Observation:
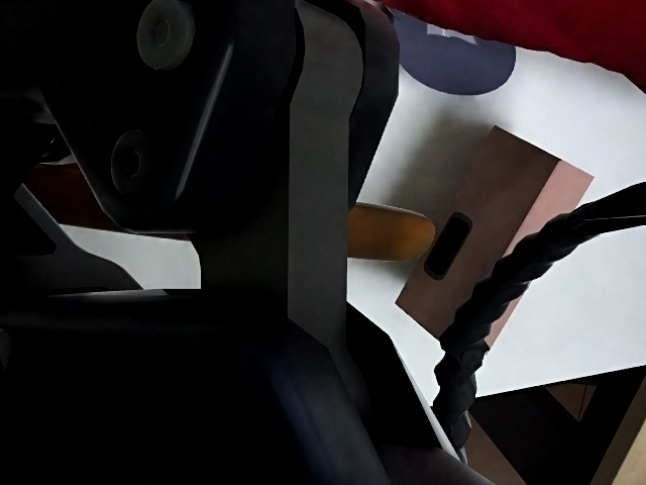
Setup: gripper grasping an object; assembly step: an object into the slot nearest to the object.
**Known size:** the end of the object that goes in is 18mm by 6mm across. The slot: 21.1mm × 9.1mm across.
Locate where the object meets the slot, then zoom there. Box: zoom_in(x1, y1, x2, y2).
zoom_in(320, 130, 510, 320)
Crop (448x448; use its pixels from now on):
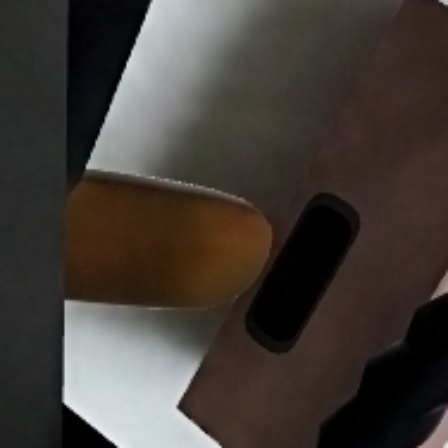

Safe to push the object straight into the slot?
Not yet. Swing the object's back end 5° up in the image, pivoting on its leading end. Turn it 5° counterclockwise, as seen from its back end. Then slide it straight in.

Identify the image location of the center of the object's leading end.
[254, 260]

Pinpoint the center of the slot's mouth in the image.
[301, 273]

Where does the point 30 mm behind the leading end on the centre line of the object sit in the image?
[112, 237]

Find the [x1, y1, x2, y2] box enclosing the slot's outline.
[253, 204, 350, 342]

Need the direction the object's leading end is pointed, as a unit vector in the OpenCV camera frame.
[0.71, 0.09, 0.69]

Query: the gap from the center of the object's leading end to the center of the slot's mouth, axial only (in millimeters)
11.1 mm

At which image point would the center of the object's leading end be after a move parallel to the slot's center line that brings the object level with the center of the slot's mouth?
[299, 273]

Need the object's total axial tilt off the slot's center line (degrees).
5°
